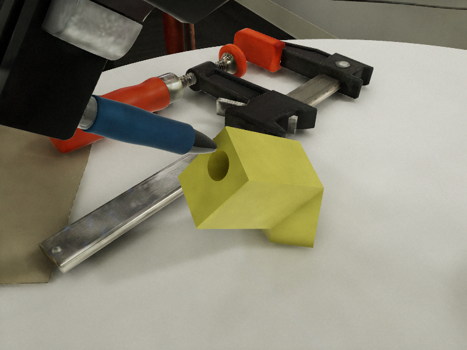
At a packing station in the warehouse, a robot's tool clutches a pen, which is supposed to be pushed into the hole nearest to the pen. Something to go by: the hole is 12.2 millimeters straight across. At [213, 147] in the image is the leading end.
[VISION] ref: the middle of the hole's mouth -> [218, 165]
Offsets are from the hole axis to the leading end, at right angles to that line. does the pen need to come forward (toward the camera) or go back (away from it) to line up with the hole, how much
forward, 2.9 mm
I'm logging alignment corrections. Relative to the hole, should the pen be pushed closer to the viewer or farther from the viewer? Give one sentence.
It should be pushed closer to the viewer.
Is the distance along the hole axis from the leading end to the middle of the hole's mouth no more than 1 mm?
Yes
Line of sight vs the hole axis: 48°
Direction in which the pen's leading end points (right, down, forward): [0.65, 0.15, 0.74]
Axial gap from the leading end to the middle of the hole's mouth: 0.9 mm
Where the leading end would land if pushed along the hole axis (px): [215, 147]
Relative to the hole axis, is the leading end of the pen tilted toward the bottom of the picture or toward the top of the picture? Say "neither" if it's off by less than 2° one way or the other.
Down
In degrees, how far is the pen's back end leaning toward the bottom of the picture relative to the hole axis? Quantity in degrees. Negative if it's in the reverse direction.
-4
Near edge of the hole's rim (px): [228, 167]
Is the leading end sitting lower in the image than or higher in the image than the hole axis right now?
Higher
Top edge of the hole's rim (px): [220, 149]
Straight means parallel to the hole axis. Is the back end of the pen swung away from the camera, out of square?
No
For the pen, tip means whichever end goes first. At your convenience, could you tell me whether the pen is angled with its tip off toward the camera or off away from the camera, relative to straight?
Away
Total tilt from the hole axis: 6°
